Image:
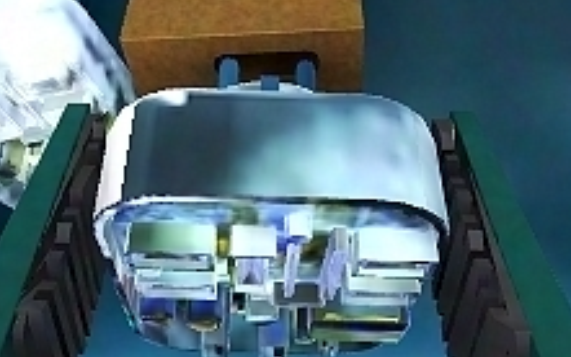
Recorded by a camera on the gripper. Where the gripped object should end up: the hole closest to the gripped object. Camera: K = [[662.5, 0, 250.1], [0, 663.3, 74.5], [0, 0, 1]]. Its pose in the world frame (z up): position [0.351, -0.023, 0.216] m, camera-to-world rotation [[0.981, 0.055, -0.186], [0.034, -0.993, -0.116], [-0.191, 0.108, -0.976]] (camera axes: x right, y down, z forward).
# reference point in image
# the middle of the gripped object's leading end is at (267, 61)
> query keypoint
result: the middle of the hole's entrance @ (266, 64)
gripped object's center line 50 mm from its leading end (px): (265, 251)
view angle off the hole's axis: 45°
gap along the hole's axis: 1.1 mm
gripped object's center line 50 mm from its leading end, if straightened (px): (262, 238)
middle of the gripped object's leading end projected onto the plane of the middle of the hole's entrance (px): (267, 58)
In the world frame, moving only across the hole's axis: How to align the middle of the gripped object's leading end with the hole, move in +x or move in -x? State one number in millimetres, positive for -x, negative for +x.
0.4
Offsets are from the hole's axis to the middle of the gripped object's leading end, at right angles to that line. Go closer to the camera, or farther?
Farther.
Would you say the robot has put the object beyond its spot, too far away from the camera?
No
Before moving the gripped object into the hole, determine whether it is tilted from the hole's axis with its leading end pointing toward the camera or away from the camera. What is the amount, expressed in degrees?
toward, 7°
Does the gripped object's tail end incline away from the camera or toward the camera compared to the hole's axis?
away
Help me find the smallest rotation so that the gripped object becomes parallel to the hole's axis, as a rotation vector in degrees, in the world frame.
[-7, -1, 1]
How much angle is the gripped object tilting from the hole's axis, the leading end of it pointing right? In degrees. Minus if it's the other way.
-1
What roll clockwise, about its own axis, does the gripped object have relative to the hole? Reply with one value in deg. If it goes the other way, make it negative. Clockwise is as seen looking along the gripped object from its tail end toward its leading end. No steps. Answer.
7
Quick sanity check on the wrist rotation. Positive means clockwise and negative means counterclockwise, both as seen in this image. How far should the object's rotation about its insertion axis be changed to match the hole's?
-7°
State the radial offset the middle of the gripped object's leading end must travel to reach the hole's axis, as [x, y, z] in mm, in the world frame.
[-0.4, -1.7, -1.3]
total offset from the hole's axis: 2.2 mm
